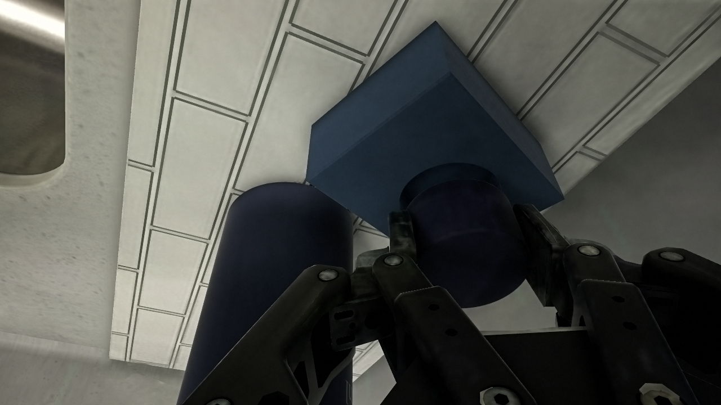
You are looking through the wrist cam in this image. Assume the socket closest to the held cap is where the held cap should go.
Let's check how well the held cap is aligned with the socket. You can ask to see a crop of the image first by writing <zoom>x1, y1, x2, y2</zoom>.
<zoom>370, 60, 600, 290</zoom>
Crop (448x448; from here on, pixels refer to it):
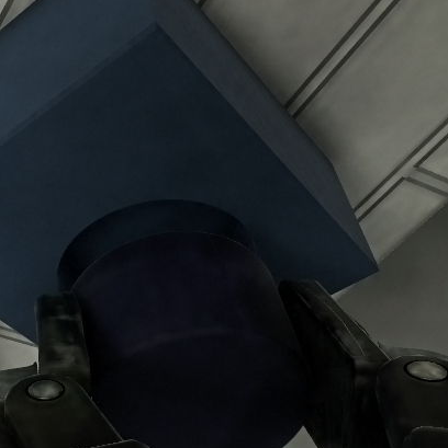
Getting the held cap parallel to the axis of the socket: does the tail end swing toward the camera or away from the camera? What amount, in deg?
Away, 5°
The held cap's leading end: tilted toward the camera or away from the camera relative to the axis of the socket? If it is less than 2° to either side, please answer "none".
Away
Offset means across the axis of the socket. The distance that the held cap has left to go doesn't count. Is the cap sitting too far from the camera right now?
No
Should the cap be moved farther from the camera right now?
Yes
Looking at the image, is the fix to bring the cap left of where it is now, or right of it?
The fix is to bring it left.
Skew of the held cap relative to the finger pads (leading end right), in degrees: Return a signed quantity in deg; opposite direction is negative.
0
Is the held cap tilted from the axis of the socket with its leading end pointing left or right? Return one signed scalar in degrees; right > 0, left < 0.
-2
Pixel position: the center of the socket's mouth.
(155, 273)
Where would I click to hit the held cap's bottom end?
(167, 310)
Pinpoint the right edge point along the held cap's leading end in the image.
(274, 288)
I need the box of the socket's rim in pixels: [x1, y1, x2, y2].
[56, 199, 256, 335]
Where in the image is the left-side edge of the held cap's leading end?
(64, 332)
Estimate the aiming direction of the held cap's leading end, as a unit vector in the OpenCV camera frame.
[-0.01, -0.66, 0.75]
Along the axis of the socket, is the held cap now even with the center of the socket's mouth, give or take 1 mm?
No
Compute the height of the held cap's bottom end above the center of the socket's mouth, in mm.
15.8 mm
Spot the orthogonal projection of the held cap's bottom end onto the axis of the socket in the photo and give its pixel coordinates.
(166, 328)
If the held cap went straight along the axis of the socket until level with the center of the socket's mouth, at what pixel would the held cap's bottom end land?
(156, 255)
